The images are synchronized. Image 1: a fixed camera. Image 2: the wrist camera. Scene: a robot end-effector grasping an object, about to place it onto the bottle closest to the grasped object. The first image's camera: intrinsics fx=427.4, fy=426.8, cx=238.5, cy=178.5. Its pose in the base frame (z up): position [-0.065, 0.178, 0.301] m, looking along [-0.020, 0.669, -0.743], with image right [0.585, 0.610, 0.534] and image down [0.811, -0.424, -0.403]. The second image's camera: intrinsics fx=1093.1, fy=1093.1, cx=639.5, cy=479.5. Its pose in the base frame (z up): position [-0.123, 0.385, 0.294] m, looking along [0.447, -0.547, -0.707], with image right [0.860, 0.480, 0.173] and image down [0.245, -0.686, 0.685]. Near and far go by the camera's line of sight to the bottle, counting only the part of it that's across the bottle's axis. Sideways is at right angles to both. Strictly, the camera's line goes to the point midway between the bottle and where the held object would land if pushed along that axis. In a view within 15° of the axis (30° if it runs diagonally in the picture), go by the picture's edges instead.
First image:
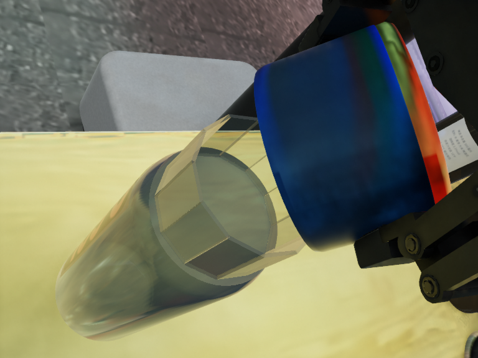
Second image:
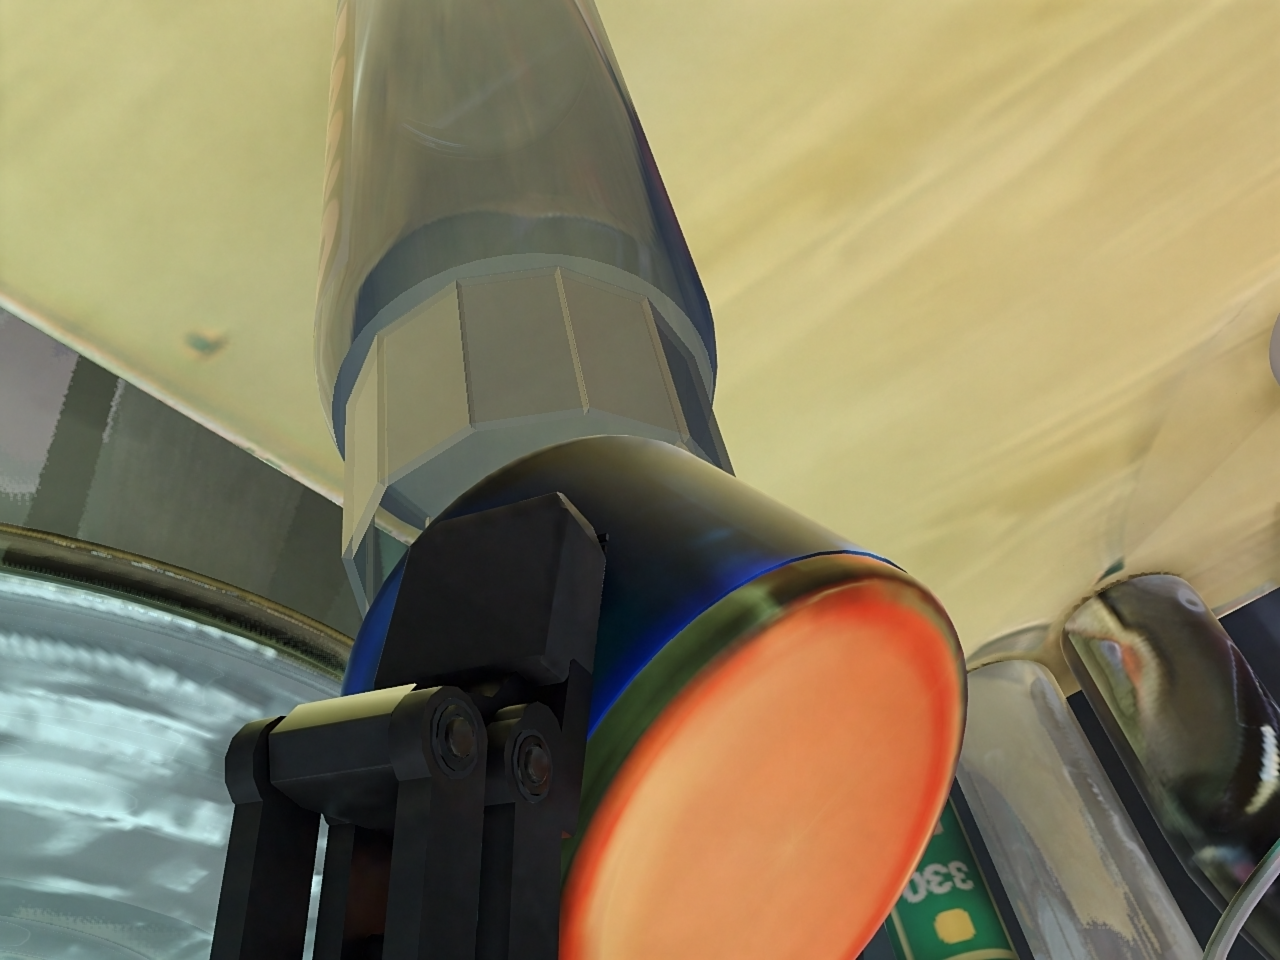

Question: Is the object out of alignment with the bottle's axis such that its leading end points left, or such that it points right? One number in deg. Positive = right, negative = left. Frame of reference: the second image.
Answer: -29.6

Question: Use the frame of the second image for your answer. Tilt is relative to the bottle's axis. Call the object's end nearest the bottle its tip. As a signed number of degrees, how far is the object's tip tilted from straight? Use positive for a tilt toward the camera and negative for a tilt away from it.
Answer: -15.5°

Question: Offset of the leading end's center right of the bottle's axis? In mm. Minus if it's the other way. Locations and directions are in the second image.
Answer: -0.4
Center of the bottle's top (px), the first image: (262, 181)
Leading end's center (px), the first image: (292, 159)
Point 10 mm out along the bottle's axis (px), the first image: (279, 170)
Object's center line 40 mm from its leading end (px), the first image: (417, 118)
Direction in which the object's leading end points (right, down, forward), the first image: [-0.90, 0.29, 0.32]
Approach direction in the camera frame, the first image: [-0.53, 0.40, 0.74]
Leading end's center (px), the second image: (564, 664)
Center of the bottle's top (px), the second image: (551, 561)
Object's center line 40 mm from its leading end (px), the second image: (785, 839)
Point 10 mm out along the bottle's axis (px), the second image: (559, 616)
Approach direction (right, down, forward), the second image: [-0.17, -0.69, 0.71]
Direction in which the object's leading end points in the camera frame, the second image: [-0.62, -0.33, 0.71]
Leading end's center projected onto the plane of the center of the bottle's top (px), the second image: (548, 562)
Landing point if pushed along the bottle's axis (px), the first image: (261, 181)

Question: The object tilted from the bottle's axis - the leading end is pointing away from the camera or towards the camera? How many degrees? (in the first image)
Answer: Towards, 29.0 deg

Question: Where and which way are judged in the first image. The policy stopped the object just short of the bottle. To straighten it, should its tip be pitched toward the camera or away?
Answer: Its tip should be pitched away from the camera.
